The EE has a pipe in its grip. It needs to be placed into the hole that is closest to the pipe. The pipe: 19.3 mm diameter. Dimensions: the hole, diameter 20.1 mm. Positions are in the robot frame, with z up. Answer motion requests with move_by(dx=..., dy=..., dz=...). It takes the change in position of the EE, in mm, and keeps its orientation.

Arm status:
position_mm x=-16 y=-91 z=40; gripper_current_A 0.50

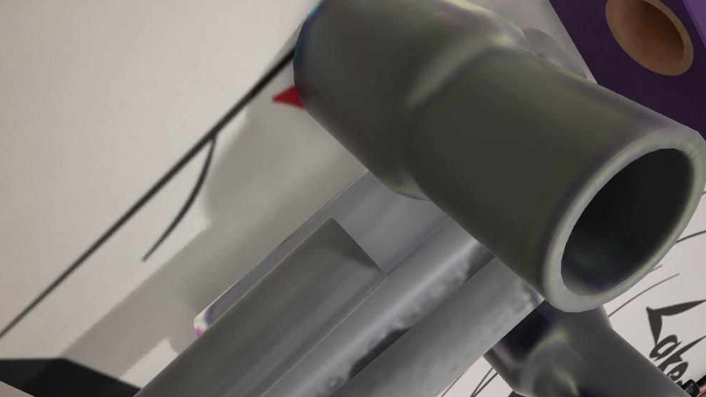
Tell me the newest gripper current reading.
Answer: 0.50 A
